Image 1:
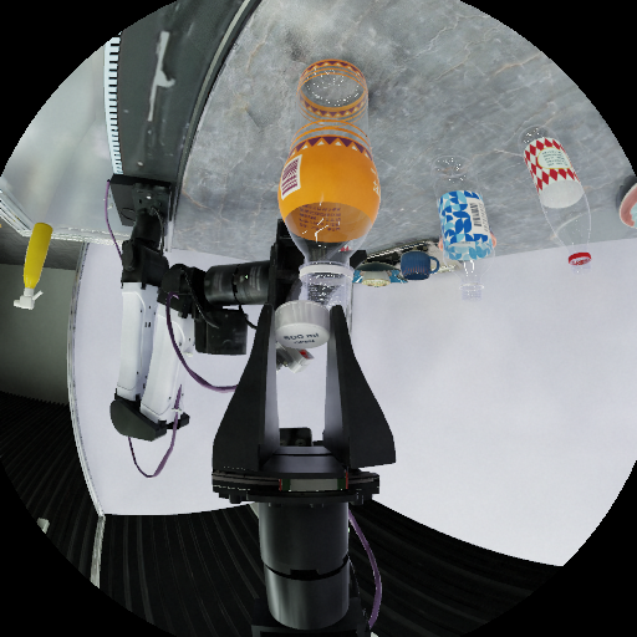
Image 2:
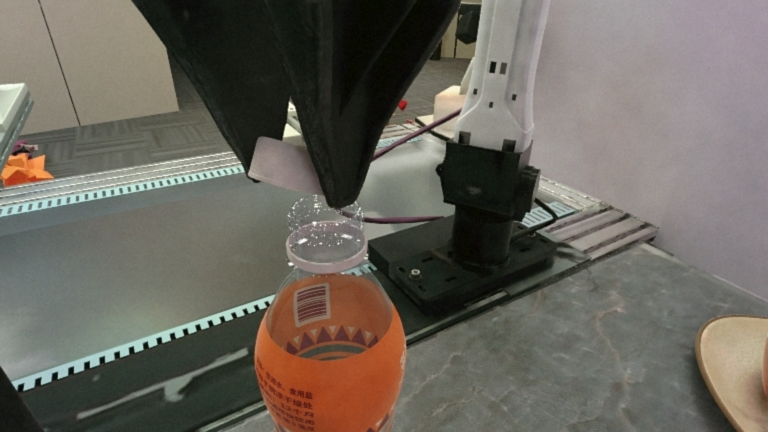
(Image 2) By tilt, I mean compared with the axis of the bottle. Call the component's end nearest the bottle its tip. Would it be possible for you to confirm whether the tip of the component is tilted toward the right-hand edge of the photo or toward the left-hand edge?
It is tilted toward the left-hand edge.
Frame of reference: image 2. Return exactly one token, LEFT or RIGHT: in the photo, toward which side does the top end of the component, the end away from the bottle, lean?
RIGHT
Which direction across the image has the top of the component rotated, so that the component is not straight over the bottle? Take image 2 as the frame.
Right
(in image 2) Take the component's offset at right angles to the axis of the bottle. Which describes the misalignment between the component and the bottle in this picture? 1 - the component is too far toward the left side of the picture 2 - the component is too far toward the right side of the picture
1
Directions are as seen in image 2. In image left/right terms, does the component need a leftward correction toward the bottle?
No
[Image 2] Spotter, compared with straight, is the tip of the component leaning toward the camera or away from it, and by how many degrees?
Toward the camera, 20°
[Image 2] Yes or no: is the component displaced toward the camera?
No
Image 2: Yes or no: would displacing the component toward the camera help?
Yes
